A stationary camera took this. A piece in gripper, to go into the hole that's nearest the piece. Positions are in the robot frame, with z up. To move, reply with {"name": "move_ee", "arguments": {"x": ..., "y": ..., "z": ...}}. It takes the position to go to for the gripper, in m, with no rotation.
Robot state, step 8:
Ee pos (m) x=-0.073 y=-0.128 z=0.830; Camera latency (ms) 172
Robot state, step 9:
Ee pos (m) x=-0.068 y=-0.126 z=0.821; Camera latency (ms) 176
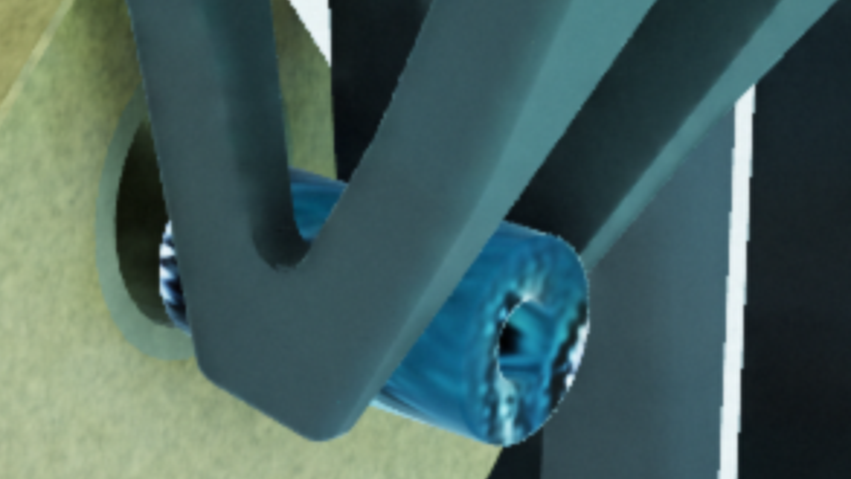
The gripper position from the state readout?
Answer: x=-0.068 y=-0.126 z=0.821
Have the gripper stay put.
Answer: {"name": "move_ee", "arguments": {"x": -0.068, "y": -0.126, "z": 0.821}}
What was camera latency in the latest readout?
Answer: 176 ms
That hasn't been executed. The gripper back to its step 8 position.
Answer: {"name": "move_ee", "arguments": {"x": -0.073, "y": -0.128, "z": 0.830}}
